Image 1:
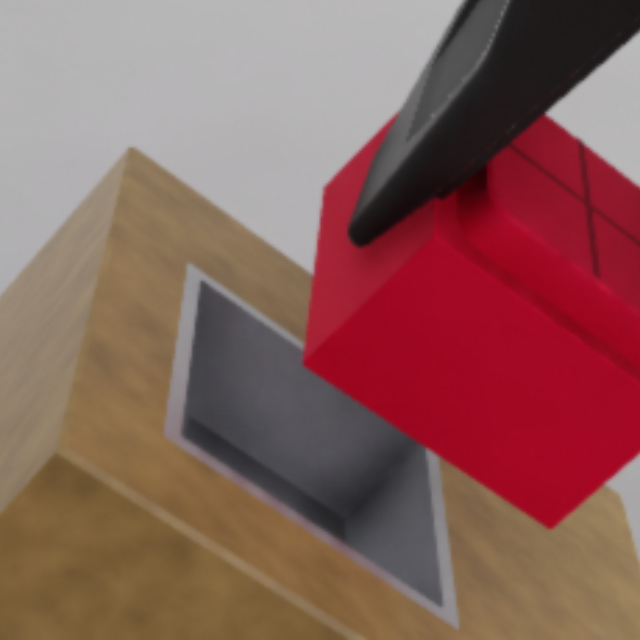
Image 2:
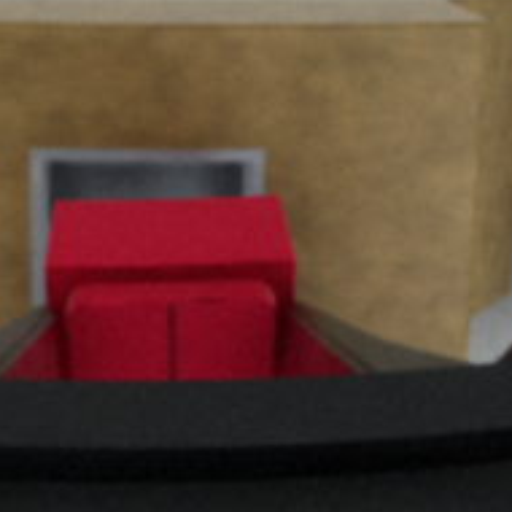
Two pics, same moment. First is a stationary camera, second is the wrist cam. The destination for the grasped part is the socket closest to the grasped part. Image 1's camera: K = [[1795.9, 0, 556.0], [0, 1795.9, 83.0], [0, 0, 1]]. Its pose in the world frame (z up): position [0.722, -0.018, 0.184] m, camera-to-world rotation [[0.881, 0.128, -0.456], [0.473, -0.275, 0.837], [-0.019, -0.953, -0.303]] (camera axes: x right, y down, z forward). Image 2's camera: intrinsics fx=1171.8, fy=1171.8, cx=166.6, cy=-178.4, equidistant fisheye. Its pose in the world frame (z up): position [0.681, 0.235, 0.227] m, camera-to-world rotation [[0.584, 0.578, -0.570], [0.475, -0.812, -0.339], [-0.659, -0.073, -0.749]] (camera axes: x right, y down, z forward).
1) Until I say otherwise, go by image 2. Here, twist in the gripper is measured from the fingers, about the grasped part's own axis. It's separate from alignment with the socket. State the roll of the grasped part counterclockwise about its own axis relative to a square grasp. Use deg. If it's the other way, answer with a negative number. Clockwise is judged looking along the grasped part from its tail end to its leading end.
1
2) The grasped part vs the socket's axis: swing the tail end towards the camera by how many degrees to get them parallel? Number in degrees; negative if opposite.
9
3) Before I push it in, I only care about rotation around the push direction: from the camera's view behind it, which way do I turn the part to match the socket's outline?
Clockwise
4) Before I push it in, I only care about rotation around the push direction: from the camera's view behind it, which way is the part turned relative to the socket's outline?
Counterclockwise
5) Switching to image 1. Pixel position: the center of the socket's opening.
[315, 435]
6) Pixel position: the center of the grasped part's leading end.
[431, 351]
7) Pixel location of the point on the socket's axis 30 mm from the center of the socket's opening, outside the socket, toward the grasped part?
[503, 233]
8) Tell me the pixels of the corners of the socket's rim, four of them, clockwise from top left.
[200, 279], [424, 435], [443, 609], [180, 435]
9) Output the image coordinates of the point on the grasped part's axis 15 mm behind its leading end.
[528, 261]
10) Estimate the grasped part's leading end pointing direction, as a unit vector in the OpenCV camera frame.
[-0.68, 0.66, 0.32]
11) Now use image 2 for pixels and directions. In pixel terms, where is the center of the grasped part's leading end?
[168, 293]
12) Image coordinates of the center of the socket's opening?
[146, 258]
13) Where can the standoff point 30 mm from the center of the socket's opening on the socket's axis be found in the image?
[148, 335]
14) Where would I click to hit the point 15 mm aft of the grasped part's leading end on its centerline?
[171, 349]
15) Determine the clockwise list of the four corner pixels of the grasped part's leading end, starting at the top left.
[54, 200], [279, 194], [275, 376], [65, 381]
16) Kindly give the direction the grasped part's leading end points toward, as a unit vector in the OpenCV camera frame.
[-0.02, -0.14, 0.99]
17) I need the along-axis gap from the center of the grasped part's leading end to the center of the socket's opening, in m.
0.015
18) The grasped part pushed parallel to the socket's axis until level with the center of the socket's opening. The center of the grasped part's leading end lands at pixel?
[166, 258]
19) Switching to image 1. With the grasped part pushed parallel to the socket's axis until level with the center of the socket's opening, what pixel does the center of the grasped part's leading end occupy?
[338, 450]
